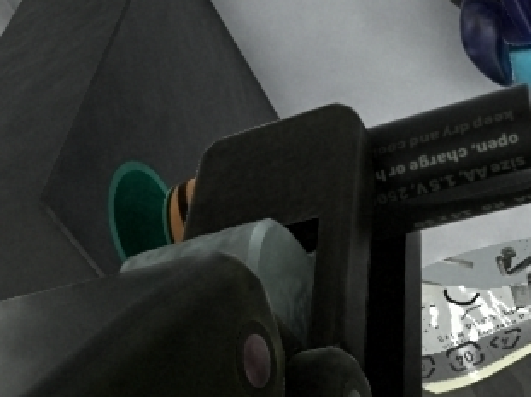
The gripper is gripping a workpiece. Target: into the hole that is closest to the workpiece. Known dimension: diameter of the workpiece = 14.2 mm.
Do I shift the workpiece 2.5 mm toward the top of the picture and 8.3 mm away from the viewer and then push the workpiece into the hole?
Yes. It's already straight, so go ahead.
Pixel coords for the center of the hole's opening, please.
(148, 227)
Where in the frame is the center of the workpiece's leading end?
(179, 236)
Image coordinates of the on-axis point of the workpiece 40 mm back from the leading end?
(459, 161)
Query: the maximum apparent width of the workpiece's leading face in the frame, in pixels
97 px
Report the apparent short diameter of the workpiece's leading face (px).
46 px
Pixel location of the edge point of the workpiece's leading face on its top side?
(166, 189)
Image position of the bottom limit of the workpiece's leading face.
(192, 283)
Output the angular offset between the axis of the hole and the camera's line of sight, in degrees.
60 degrees
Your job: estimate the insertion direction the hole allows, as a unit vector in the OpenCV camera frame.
[-0.89, 0.24, 0.38]
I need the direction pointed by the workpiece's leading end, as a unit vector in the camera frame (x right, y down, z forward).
[-0.90, 0.25, 0.37]
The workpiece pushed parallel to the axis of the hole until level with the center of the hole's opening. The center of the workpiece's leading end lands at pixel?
(123, 251)
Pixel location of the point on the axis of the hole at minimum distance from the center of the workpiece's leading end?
(201, 212)
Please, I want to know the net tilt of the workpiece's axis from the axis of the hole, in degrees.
1 degree
